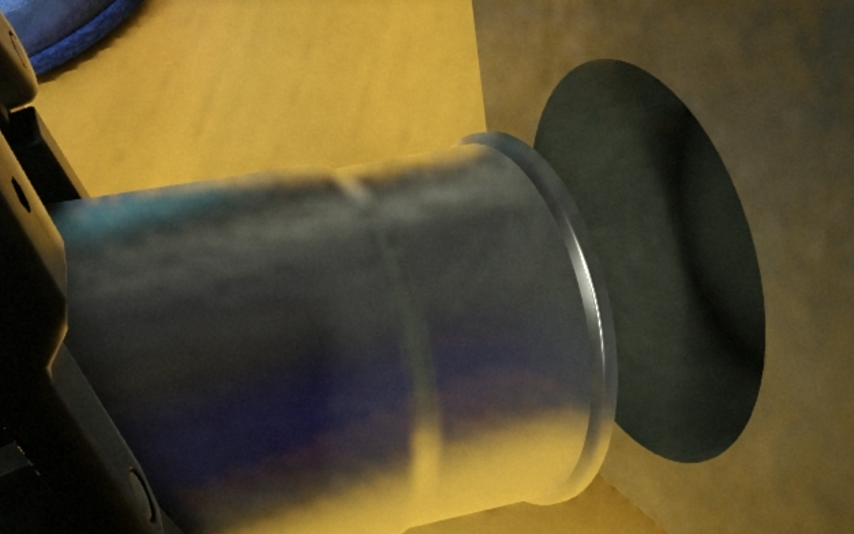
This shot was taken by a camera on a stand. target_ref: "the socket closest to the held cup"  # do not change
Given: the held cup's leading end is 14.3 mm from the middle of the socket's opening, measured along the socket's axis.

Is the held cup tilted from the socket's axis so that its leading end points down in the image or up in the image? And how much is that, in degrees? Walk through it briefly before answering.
Leading end at (508, 319)
50 mm back along its center line: (188, 386)
If it were straight, that would be at (191, 413)
The difference has a component of 26.1 px up in the image
At about 7.23 px/mm, that's 26.1 / 7.23 = 3.6 mm
Its back end leans asin(3.6 / 50) = 4° that way, so its leading end points down in the image
Answer: down, 4°
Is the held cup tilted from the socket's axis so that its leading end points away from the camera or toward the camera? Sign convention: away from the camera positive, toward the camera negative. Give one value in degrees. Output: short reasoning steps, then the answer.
If it were straight, the held cup would be seen about 68° from end-on
It's seen about 63° from end-on
Its back end leans 68 - 63 = 5° toward the camera, so its leading end points away from the camera
Answer: 5
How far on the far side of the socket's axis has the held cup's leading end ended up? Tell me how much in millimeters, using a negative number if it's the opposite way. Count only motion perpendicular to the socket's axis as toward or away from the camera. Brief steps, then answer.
Leading end at (508, 319), socket at (627, 266)
Gap along the axis ≈ 14.3 mm
Pushed straight in, it lands at (588, 295)
Its miss has a component of 45.5 px away from the camera
Scale that way ≈ 3.15 px/mm
Offset = 45.5 / 3.15 = 14.4 mm
Answer: 14.4
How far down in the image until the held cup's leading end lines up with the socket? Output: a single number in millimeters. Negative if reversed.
-2.5
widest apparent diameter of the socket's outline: 415 px
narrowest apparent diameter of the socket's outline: 212 px
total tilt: 6°
